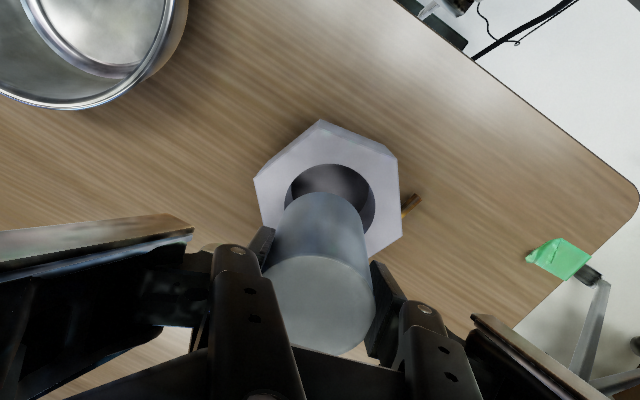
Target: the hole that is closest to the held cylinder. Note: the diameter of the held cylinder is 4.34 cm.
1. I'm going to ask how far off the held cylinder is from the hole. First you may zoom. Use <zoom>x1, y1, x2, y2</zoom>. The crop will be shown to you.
<zoom>170, 80, 430, 340</zoom>
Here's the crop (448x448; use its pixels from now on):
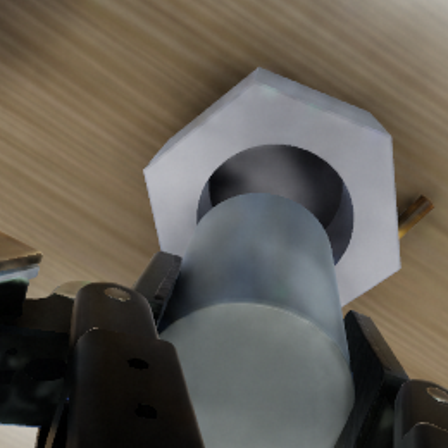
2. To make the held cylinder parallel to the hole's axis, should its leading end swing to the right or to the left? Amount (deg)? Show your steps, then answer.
Leading end at [259, 260]
50 mm back along its center line: [248, 361]
If it were straight, that would be at [253, 356]
The difference has a component of 4.0 px to the left
At about 4.59 px/mm, that's 4.0 / 4.59 = 0.9 mm
Its tail end leans asin(0.9 / 50) = 1° that way, so its leading end points to the right
=> 1° left
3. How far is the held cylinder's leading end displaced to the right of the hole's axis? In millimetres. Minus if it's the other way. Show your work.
Leading end at [259, 260], hole at [275, 221]
Gap along the axis ≈ 4.2 mm
Pushed straight in, it lands at [260, 254]
Its miss has a component of 13.3 px to the left
Scale that way ≈ 3.27 px/mm
Offset = 13.3 / 3.27 = 4.1 mm
=> -4.1
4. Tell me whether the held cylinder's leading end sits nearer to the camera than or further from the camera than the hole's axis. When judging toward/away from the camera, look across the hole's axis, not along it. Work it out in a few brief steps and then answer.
Leading end at [259, 260], hole at [275, 221]
Gap along the axis ≈ 4.2 mm
Pushed straight in, it lands at [260, 254]
Its miss has a component of 33.9 px further from the camera
Scale that way ≈ 3.03 px/mm
Offset = 33.9 / 3.03 = 11.2 mm
=> further
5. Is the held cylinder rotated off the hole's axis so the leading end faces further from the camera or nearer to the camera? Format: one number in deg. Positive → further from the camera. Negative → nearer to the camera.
-1
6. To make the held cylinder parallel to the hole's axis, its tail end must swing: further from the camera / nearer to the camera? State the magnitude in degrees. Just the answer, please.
1° nearer
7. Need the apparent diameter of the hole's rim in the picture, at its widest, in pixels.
157
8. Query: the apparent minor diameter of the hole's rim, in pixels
146
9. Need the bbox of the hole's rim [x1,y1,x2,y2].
[196, 144, 353, 291]
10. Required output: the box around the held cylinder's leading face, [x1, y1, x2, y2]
[188, 192, 332, 322]
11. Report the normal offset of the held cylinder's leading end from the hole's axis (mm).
11.9
